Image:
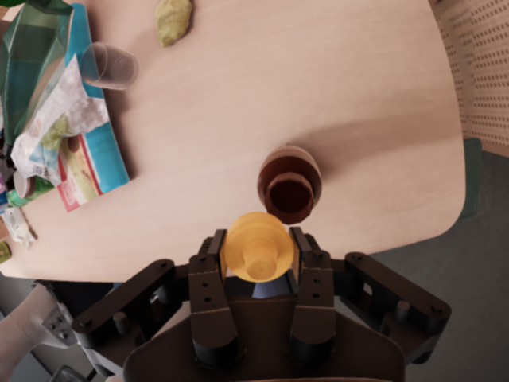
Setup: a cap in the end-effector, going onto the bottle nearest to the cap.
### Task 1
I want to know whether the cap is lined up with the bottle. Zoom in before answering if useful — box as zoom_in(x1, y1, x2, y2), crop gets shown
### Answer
zoom_in(170, 130, 340, 300)
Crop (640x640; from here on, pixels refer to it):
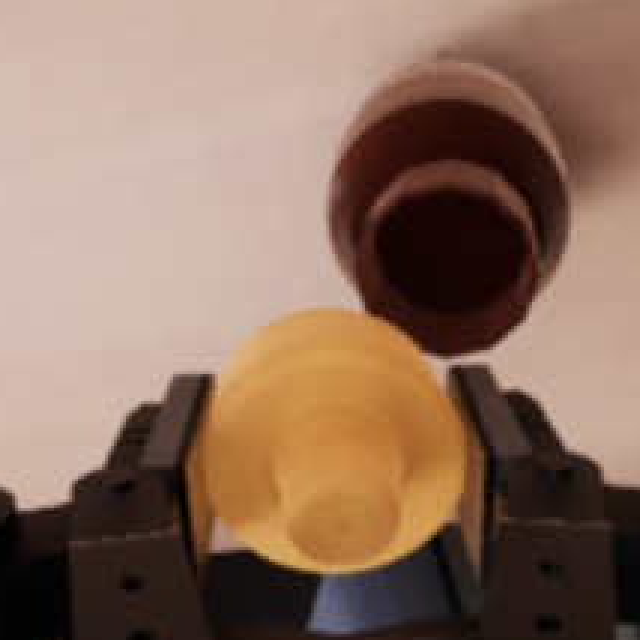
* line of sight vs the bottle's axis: 20°
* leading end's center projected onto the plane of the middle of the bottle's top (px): (349, 348)
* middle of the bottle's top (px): (446, 272)
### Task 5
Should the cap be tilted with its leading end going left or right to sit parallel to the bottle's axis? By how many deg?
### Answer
right, 11°
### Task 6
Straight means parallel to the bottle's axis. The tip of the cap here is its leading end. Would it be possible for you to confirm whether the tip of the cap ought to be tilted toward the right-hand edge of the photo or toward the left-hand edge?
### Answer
It ought to be tilted toward the right-hand edge.
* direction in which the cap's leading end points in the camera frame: [-0.01, -0.30, 0.95]
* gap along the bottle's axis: 25 mm
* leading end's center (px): (327, 408)
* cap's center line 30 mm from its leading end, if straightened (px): (291, 503)
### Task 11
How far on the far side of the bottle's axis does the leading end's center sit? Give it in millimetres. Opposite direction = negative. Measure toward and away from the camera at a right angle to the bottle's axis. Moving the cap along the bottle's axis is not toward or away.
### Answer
+20
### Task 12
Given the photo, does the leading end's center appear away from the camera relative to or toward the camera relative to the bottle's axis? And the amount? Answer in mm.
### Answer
away, 20 mm
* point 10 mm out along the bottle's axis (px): (444, 291)
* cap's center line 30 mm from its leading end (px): (331, 506)
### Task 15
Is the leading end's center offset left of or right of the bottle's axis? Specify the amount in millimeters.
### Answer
left, 14 mm
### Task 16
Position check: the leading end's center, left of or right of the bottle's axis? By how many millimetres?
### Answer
left, 14 mm
